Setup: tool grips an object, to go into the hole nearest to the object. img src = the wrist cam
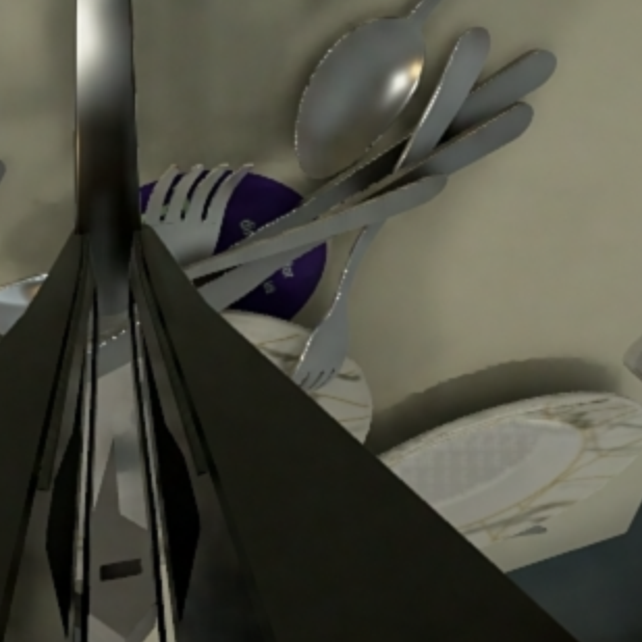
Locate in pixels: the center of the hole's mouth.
(121, 569)
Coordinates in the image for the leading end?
(111, 310)
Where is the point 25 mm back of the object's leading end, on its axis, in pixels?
(108, 231)
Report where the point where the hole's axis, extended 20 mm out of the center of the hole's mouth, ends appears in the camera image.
(122, 550)
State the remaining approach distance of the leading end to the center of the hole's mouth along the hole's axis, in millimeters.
Hard to tell when looking along the axis: about 151 to 178 mm. A look from the side would help.
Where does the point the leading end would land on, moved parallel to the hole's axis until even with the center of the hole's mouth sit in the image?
(107, 551)
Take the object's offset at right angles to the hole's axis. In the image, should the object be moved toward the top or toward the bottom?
Bottom
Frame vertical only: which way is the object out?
Toward the top
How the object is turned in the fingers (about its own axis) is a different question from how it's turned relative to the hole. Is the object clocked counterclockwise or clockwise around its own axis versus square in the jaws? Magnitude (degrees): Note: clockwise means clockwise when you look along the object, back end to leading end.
2° counterclockwise
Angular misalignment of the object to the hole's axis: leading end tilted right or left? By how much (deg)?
3° right
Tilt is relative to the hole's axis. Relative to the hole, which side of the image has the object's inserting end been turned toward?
Right
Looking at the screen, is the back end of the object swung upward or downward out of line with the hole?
upward
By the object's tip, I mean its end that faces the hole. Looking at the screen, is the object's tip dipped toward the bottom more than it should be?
Yes
